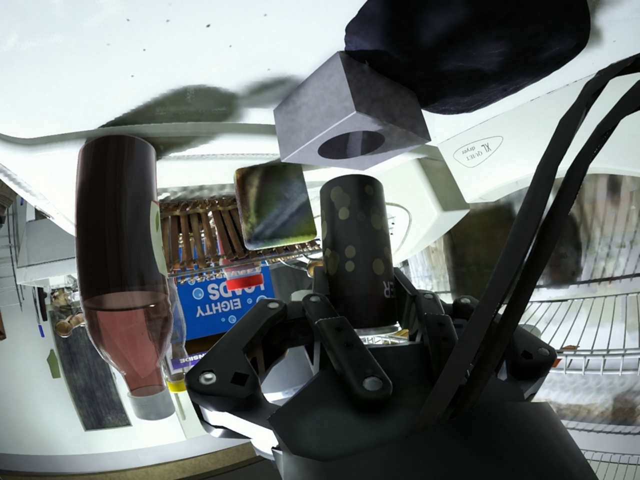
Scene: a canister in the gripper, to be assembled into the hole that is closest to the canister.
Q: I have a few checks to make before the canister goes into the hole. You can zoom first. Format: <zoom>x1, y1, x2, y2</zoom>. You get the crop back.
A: <zoom>190, 120, 530, 460</zoom>
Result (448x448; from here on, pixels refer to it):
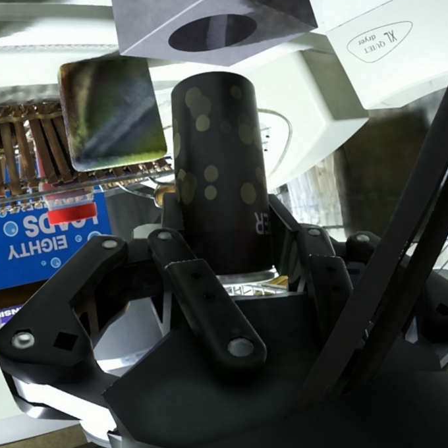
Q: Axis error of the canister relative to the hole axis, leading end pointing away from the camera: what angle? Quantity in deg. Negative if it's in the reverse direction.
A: 13
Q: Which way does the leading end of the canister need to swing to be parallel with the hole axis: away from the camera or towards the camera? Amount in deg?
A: towards, 13 deg
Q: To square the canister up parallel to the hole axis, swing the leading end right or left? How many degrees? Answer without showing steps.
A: left, 5 deg
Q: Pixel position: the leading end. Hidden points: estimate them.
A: [212, 89]
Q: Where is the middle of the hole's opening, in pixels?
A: [213, 34]
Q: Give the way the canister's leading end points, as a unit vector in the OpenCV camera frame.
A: [-0.06, -0.96, 0.28]
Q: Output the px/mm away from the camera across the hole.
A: 0.7
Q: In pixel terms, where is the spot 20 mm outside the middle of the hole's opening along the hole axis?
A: [221, 71]
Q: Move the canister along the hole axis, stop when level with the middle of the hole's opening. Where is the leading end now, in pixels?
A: [200, 37]
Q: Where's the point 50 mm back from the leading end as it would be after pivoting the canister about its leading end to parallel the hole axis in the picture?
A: [232, 191]
